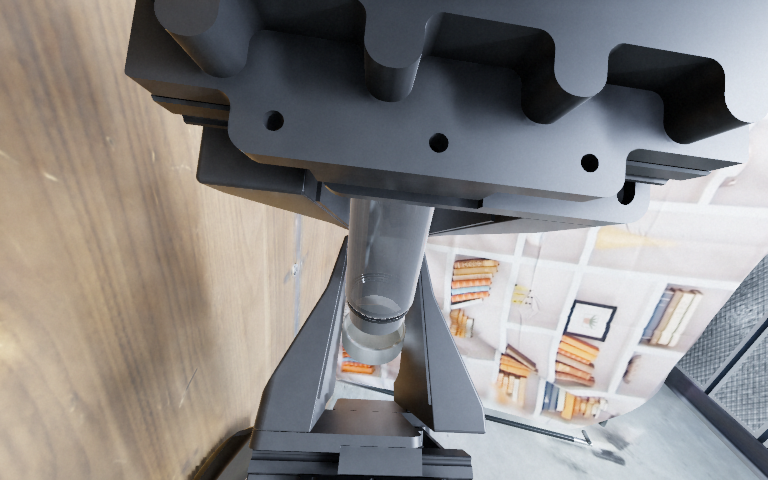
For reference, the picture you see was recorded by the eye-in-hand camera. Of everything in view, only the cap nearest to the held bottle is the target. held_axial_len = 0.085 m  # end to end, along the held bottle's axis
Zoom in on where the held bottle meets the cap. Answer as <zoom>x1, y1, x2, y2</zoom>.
<zoom>240, 130, 510, 400</zoom>
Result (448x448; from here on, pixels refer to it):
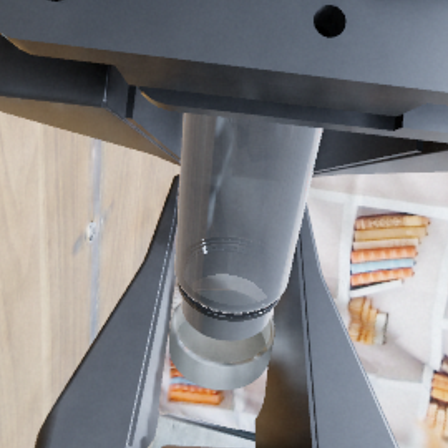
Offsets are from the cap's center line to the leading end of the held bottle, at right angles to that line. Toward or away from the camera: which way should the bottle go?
Toward the camera
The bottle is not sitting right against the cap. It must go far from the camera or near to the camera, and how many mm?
Near to the camera, by 2 mm.
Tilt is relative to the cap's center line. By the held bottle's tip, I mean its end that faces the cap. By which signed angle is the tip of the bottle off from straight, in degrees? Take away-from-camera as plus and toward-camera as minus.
+3°
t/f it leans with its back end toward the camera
true
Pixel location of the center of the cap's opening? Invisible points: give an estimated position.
(223, 322)
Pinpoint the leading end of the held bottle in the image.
(226, 304)
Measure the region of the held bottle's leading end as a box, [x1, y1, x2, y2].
[181, 274, 270, 340]
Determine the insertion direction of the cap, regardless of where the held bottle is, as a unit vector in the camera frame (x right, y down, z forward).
[-0.12, 0.90, 0.41]
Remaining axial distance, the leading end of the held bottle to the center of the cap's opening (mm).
6 mm
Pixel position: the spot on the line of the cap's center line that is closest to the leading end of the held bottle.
(225, 308)
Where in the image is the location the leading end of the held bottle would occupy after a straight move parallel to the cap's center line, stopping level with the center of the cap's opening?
(224, 318)
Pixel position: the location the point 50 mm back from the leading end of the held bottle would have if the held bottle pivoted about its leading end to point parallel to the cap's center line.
(246, 168)
